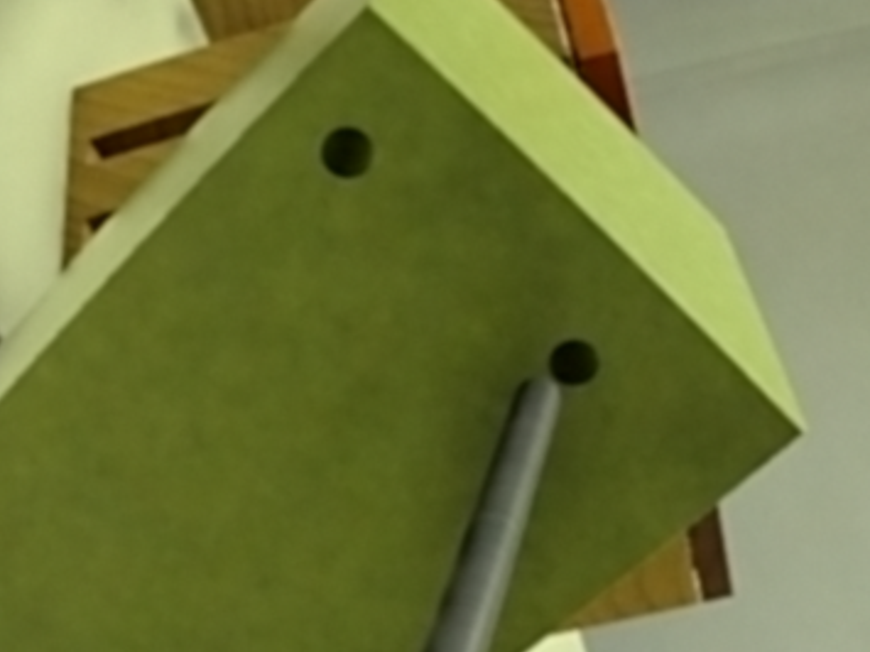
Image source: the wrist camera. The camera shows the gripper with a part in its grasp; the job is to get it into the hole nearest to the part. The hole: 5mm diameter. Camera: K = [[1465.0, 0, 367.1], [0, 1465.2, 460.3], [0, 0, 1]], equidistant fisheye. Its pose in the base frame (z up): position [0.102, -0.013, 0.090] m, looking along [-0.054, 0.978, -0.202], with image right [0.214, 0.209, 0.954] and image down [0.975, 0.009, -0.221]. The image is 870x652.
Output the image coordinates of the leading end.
(539, 390)
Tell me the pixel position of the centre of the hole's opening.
(574, 362)
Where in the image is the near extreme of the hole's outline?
(571, 339)
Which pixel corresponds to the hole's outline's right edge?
(599, 360)
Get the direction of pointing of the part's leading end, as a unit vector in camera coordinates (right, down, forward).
[0.24, -0.46, 0.86]
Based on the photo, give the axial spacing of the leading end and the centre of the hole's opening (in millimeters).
3
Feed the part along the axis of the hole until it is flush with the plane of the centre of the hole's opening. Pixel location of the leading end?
(539, 377)
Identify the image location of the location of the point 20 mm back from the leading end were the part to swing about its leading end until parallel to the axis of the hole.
(547, 497)
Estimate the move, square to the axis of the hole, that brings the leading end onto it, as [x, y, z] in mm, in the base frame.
[-0.6, -0.4, 3.7]
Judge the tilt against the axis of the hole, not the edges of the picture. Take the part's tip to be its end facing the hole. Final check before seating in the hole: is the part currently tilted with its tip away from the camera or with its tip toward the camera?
It is tilted with its tip 3° away from the camera.
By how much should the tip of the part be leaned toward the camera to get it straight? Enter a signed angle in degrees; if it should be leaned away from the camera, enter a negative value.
3°
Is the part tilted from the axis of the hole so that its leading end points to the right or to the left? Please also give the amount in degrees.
9° right
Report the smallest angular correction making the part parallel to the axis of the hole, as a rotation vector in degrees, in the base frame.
[-8, -5, 4]
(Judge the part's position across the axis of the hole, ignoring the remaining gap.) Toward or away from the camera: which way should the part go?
Toward the camera
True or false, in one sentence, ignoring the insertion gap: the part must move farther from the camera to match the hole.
False, it must not move farther from the camera.
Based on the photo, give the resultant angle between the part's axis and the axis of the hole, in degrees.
10
